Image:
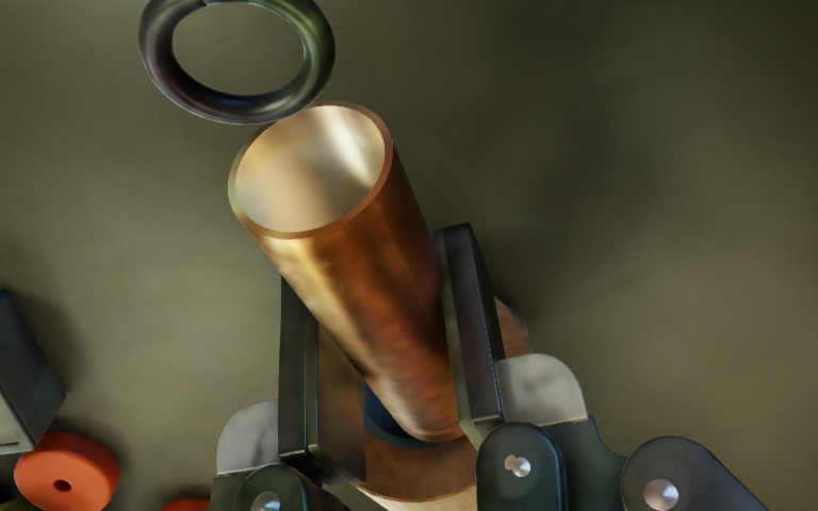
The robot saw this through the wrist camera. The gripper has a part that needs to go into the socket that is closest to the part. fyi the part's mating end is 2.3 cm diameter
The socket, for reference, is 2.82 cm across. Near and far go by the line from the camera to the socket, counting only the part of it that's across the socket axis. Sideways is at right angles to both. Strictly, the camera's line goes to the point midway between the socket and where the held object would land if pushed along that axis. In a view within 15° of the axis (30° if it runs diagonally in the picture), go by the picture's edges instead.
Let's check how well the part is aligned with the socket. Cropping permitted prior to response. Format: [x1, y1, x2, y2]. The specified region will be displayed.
[210, 91, 630, 511]
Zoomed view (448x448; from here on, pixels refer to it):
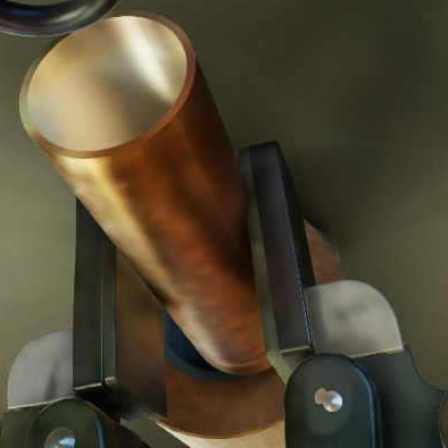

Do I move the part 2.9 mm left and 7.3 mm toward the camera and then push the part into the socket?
Not yet. That move goes the wrong way. Tilt the part's back end 4 degrees toward the camera, pivoting on its leading end. Move the part 2.9 mm left and 7.3 mm away from the camera. Then guide it straight in.
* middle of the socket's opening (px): x=220, y=307
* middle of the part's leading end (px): x=244, y=321
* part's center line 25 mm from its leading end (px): x=216, y=272
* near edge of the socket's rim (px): x=252, y=361
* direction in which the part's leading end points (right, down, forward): [0.24, 0.51, 0.82]
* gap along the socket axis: 4.7 mm
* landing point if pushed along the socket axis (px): x=248, y=327
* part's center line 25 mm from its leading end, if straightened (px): x=221, y=280
